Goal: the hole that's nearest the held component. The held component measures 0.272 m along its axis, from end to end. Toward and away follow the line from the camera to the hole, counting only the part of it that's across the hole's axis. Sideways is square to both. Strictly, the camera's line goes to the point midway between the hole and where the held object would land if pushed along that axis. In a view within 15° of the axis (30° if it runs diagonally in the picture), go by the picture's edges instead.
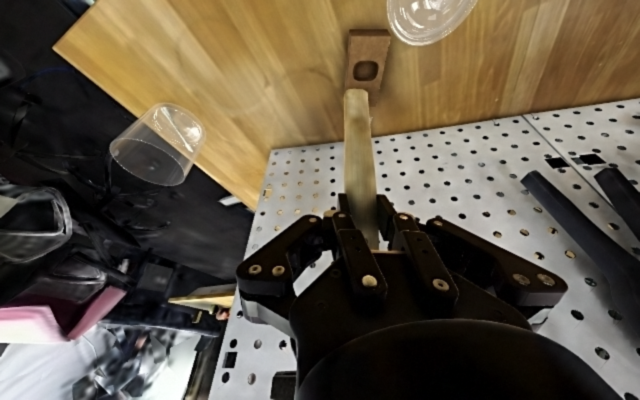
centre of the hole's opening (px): [365, 71]
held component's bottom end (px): [355, 96]
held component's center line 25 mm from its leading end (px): [356, 110]
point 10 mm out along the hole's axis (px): [366, 74]
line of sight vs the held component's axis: 36 deg
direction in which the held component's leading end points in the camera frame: [0.05, -0.89, 0.46]
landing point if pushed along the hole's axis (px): [353, 83]
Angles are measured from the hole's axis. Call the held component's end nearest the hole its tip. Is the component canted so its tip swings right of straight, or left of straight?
Right
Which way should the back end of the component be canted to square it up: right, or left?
It should be canted right.
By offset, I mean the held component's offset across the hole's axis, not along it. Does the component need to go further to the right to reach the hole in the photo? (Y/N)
Y
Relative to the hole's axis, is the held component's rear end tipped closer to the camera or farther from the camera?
farther
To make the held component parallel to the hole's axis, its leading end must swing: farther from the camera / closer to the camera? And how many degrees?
9 deg farther
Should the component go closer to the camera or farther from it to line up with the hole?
Closer
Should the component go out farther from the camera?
No
